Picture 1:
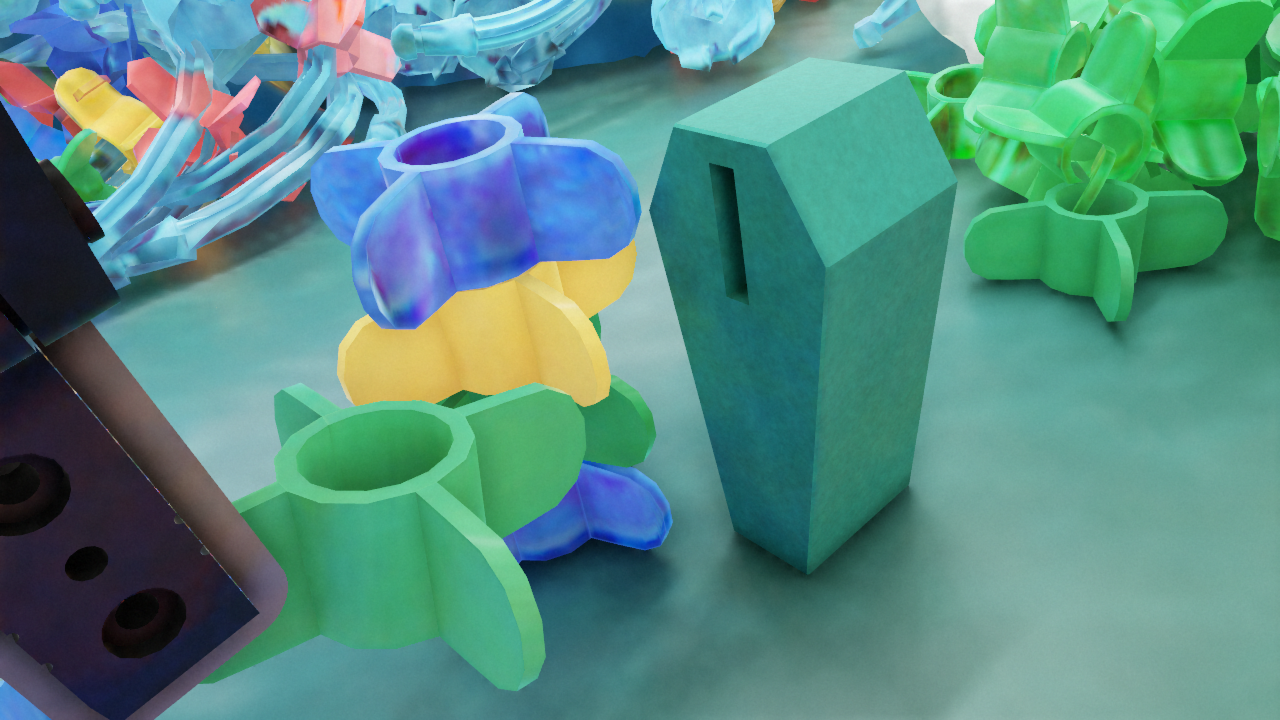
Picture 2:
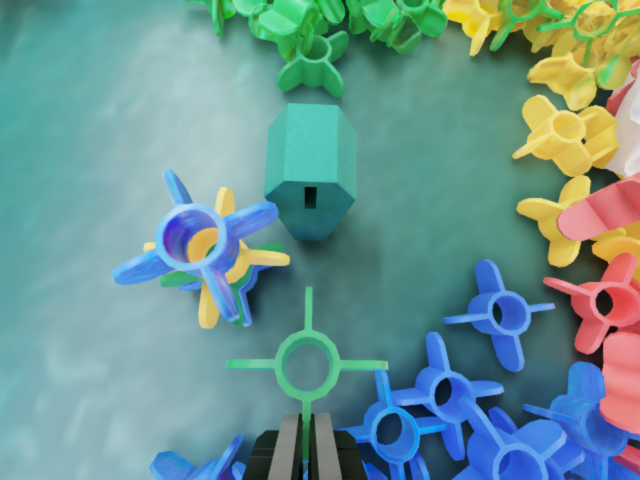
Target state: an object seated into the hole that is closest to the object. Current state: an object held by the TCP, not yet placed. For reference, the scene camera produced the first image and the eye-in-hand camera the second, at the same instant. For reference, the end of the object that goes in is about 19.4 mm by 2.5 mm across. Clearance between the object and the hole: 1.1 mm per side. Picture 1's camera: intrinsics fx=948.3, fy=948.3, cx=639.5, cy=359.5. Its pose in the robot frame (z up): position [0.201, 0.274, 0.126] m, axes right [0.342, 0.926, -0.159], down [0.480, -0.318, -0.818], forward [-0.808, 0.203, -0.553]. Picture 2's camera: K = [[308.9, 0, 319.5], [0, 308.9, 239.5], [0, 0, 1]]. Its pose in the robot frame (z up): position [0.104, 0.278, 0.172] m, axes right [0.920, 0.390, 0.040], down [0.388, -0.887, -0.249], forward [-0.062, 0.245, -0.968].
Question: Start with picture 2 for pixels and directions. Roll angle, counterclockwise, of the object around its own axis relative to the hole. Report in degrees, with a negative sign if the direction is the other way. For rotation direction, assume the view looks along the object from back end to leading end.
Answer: 0
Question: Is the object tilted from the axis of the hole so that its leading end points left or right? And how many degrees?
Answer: 1° left
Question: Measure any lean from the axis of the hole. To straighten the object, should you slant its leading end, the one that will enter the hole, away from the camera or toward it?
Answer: toward
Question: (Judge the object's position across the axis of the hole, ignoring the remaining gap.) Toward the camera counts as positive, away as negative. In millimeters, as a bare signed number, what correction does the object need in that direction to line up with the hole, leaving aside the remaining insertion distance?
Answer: 14
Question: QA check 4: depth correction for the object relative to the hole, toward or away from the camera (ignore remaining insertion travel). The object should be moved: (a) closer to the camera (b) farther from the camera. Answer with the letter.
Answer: a
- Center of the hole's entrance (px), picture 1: (729, 236)
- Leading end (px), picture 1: (579, 430)
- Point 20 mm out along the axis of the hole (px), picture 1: (625, 298)
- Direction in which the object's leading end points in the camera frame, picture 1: [0.74, -0.32, 0.59]
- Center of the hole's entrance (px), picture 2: (310, 198)
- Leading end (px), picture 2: (309, 288)
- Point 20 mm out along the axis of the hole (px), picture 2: (308, 250)
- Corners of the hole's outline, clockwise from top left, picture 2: (303, 186), (317, 187), (315, 208), (304, 208)
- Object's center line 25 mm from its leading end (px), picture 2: (307, 355)
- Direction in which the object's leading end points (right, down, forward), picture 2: [0.00, -0.91, 0.42]
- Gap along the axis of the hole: 32 mm
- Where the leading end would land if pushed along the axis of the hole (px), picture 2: (311, 211)
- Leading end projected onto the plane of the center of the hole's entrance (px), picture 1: (743, 320)
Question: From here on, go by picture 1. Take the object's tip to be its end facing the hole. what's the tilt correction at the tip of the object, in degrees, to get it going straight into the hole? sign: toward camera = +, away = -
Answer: +7°
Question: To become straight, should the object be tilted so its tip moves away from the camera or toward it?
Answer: It should be tilted so its tip moves toward the camera.
